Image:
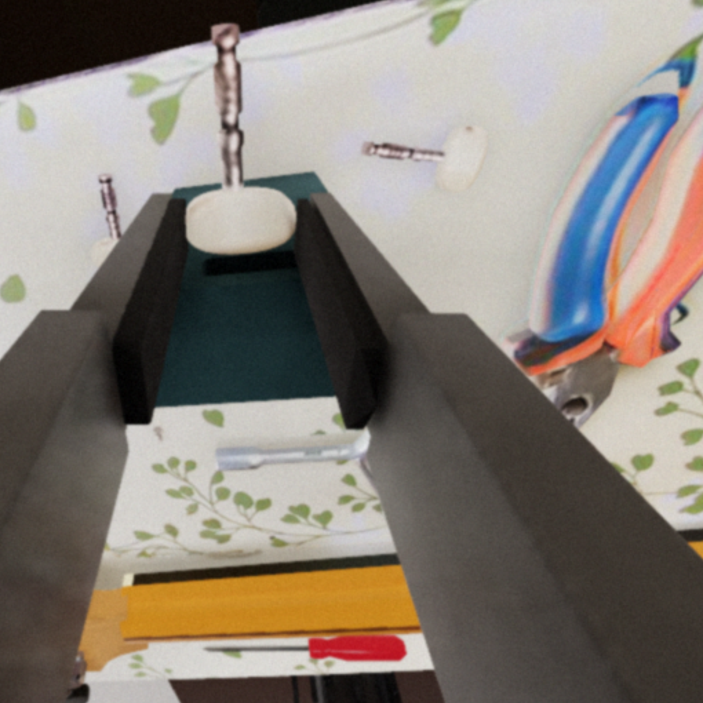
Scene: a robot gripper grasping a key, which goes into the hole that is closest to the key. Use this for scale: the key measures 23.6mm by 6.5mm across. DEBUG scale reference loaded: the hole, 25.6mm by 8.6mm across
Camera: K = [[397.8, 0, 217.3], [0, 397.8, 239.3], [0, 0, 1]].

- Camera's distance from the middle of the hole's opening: 8.8 cm
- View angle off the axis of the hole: 63°
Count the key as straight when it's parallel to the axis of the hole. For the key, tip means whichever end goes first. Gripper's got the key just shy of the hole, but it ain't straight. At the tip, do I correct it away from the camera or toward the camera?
Away
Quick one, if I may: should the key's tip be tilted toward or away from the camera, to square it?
Away
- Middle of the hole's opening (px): (259, 261)
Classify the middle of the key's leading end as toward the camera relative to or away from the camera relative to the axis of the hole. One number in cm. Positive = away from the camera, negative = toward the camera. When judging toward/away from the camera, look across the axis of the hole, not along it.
0.07
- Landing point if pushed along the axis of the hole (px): (243, 262)
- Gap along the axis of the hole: 0.29 cm
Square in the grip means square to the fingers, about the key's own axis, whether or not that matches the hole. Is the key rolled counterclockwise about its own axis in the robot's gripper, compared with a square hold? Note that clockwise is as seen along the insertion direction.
Yes
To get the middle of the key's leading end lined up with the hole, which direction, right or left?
Right
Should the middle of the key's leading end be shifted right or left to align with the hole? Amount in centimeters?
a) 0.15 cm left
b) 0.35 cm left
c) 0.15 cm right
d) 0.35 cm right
d
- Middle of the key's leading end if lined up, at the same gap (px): (258, 250)
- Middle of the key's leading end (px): (241, 250)
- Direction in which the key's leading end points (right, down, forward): [0.07, 0.95, 0.31]
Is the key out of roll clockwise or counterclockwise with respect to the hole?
Counterclockwise
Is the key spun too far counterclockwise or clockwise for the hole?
Counterclockwise
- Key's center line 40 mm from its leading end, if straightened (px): (215, 49)
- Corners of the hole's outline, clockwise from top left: (203, 259), (315, 247), (322, 265), (200, 277)
